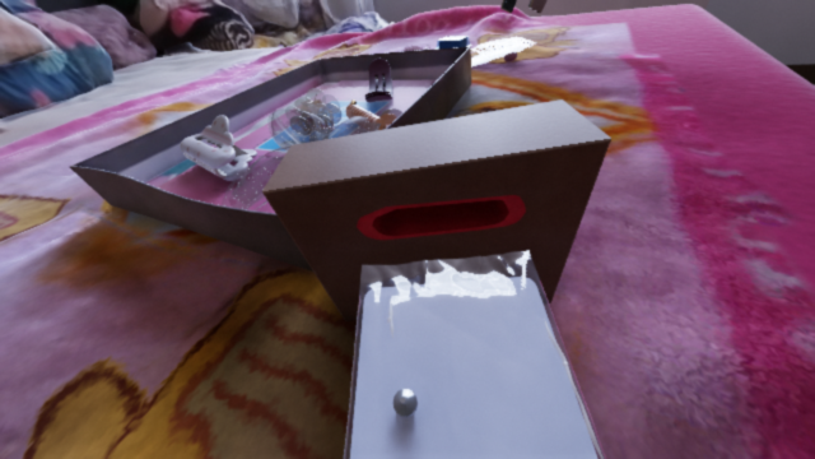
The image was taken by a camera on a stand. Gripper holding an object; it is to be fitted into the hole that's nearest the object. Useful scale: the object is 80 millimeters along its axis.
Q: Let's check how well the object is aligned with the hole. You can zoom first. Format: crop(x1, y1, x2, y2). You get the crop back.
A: crop(250, 29, 680, 459)
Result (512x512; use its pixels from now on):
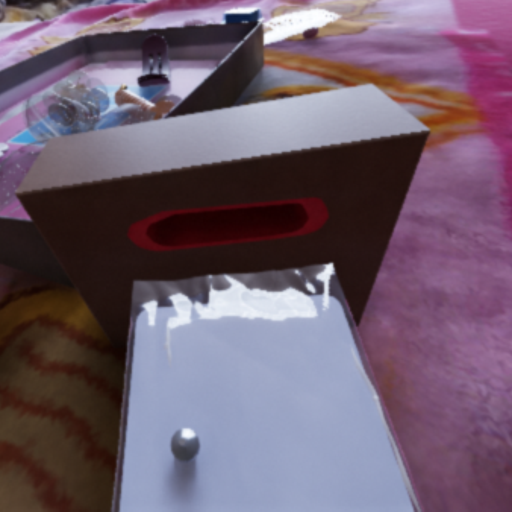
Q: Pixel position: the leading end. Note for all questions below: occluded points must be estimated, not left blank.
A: (230, 272)
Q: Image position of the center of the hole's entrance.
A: (225, 225)
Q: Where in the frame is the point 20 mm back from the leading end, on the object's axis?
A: (242, 382)
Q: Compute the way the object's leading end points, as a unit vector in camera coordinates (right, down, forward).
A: [-0.01, -0.77, 0.64]
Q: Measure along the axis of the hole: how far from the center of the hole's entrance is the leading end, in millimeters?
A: 22 mm
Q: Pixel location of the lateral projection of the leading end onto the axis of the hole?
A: (236, 294)
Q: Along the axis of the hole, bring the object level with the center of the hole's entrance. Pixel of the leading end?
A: (220, 203)
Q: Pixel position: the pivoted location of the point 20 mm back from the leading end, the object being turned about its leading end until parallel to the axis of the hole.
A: (245, 375)
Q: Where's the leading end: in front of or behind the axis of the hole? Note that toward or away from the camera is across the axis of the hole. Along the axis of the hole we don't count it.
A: In front
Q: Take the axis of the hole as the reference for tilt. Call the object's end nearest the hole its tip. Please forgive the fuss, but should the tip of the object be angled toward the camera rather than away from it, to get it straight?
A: No
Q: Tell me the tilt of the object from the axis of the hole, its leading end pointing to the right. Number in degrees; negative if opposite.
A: 1
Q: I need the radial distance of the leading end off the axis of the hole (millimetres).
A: 7
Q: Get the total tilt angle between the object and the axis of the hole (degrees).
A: 7
